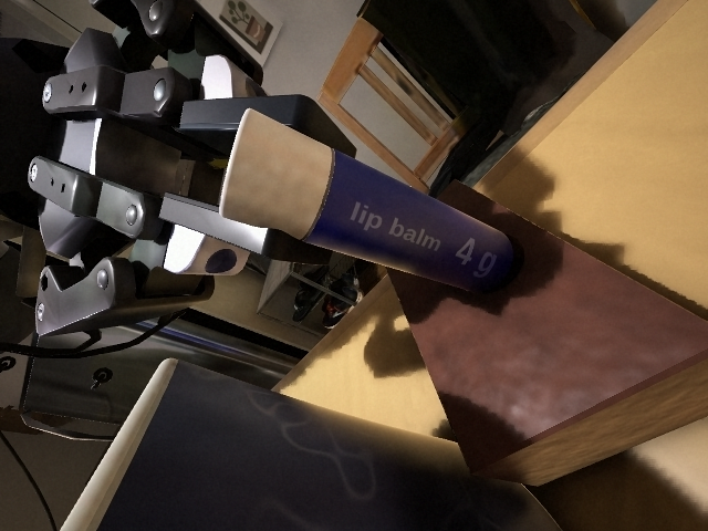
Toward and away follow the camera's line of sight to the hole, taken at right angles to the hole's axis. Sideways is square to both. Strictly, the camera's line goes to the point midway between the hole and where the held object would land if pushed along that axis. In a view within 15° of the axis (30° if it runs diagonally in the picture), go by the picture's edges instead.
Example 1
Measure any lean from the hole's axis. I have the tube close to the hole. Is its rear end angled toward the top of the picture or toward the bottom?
Bottom

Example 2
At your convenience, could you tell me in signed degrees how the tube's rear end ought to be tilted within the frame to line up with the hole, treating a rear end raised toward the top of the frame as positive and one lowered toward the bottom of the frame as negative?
+12°
